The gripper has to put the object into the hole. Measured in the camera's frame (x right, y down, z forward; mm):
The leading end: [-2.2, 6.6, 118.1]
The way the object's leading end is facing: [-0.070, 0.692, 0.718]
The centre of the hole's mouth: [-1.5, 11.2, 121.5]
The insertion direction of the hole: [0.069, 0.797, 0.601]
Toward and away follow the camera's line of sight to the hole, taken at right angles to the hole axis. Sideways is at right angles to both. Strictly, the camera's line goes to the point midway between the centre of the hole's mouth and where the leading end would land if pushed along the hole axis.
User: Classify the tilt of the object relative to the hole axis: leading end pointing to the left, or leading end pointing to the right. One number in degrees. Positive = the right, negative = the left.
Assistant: -7
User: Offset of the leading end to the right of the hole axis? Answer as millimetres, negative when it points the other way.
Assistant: -0.3
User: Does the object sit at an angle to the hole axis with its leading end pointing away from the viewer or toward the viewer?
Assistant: away
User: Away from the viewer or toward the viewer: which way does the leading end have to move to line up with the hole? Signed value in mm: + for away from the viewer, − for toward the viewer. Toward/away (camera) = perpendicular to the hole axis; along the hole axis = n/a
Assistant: 0.0
